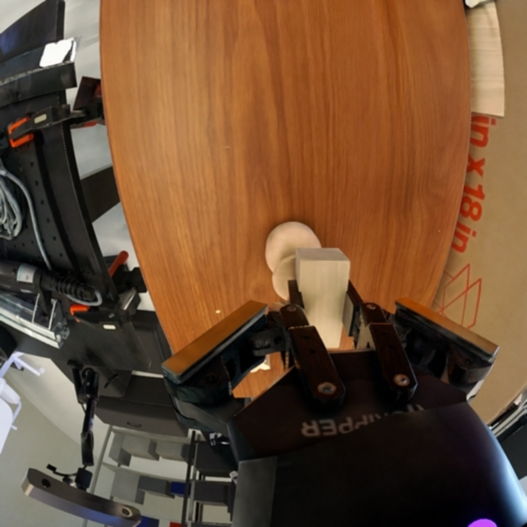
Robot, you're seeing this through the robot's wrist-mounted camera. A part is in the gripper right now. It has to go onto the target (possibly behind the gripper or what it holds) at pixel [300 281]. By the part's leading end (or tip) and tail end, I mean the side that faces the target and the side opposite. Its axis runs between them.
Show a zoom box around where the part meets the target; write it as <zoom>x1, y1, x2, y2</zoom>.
<zoom>240, 230, 390, 380</zoom>
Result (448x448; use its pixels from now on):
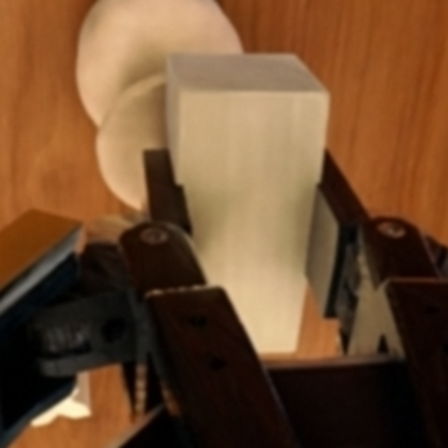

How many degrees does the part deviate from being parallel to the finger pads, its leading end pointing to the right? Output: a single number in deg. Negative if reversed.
0

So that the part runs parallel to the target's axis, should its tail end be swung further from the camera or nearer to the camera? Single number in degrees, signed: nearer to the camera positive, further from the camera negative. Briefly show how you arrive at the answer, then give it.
Leading end at [224, 177]
20 mm back along its center line: [237, 216]
If it were straight, that would be at [241, 232]
The difference has a component of 15.1 px nearer to the camera
At about 3.46 px/mm, that's 15.1 / 3.46 = 4.4 mm
Its tail end leans asin(4.4 / 20) = 13° that way, so its leading end points further from the camera
=> -13

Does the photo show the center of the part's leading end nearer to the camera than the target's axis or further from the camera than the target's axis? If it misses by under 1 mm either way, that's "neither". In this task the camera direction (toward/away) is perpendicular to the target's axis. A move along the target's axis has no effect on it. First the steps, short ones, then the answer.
Leading end at [224, 177], target at [181, 152]
Gap along the axis ≈ 7.9 mm
Pushed straight on, it lands at [218, 158]
Its miss has a component of 15.8 px further from the camera
Scale that way ≈ 3.32 px/mm
Offset = 15.8 / 3.32 = 4.8 mm
=> further

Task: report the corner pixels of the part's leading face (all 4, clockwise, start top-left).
[167, 52], [295, 53], [272, 285], [158, 286]

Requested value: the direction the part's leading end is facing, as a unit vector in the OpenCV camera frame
[0.05, -0.32, 0.95]

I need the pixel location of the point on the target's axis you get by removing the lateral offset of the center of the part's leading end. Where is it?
[186, 171]
